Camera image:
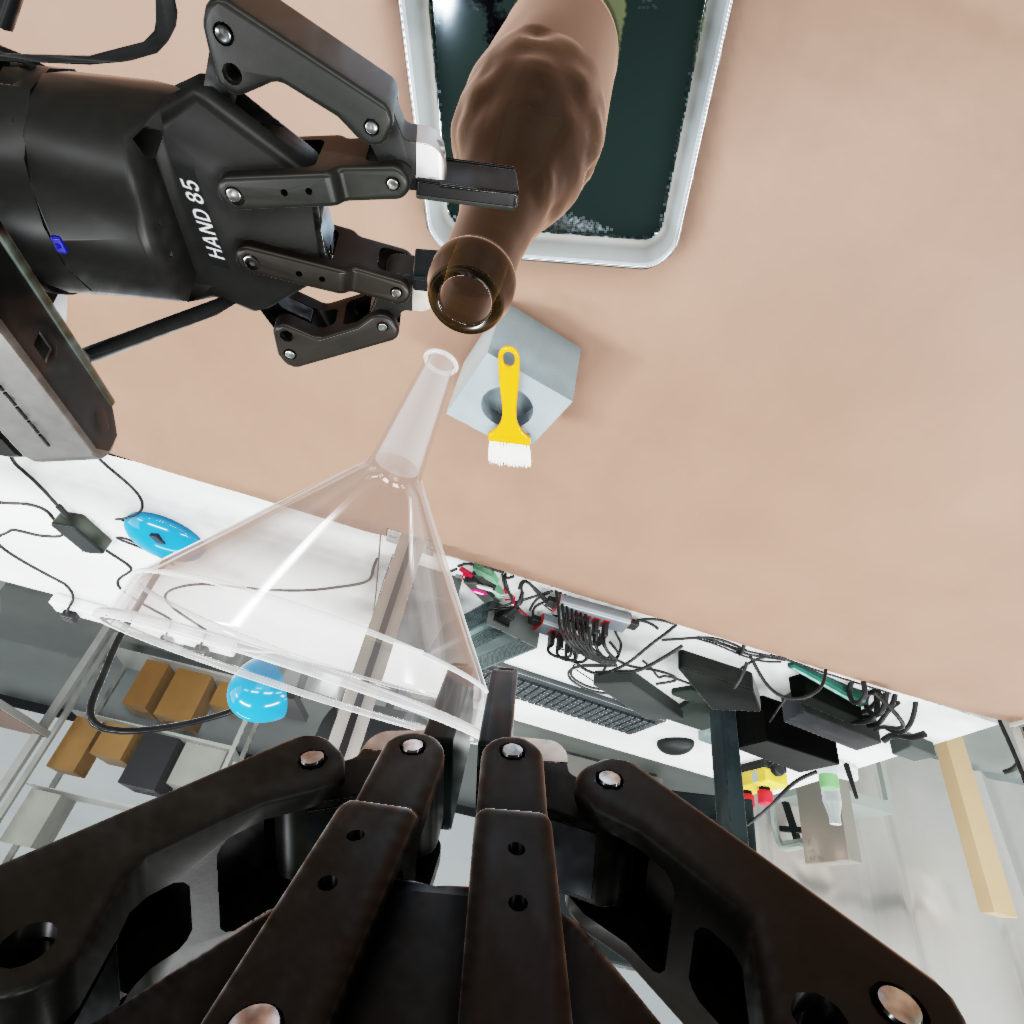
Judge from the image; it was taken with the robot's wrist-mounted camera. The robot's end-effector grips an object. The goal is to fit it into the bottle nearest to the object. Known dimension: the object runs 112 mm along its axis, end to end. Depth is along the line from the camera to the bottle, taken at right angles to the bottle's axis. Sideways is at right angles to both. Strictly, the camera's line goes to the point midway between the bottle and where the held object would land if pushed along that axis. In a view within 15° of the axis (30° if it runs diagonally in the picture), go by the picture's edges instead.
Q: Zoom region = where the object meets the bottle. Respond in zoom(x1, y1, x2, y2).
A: zoom(320, 210, 560, 450)
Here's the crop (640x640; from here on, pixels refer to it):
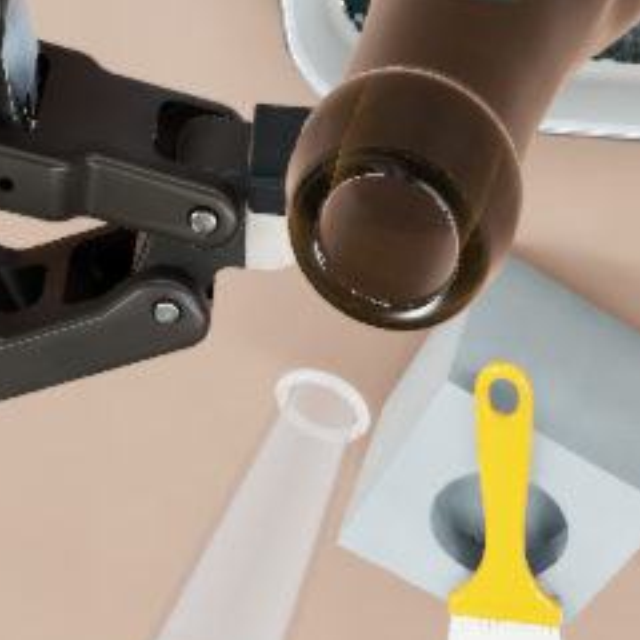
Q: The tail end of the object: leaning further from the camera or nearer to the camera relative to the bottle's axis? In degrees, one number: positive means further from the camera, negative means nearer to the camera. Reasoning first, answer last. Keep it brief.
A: Leading end at (324, 401)
30 mm back along its center line: (242, 591)
If it were straight, that would be at (262, 563)
The difference has a component of 37.5 px further from the camera
At about 5.76 px/mm, that's 37.5 / 5.76 = 6.5 mm
Its tail end leans asin(6.5 / 30) = 13° that way, so its leading end points nearer to the camera
Final answer: 13
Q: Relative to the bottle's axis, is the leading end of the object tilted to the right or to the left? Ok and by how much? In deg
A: 2 deg right
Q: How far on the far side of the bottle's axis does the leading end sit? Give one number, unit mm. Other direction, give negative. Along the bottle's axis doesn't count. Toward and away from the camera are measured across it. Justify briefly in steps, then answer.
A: Leading end at (324, 401), bottle at (386, 245)
Gap along the axis ≈ 31.3 mm
Pushed straight in, it lands at (378, 261)
Its miss has a component of 18.2 px further from the camera
Scale that way ≈ 6.14 px/mm
Offset = 18.2 / 6.14 = 3.0 mm
Final answer: 3.0
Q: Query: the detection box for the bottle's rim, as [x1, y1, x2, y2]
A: [315, 176, 458, 308]
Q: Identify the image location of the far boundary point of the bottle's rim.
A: (365, 301)
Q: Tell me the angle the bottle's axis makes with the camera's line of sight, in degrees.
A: 35
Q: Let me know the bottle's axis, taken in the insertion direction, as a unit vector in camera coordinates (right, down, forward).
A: [0.17, -0.78, 0.60]
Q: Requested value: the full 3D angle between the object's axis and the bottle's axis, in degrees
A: 13
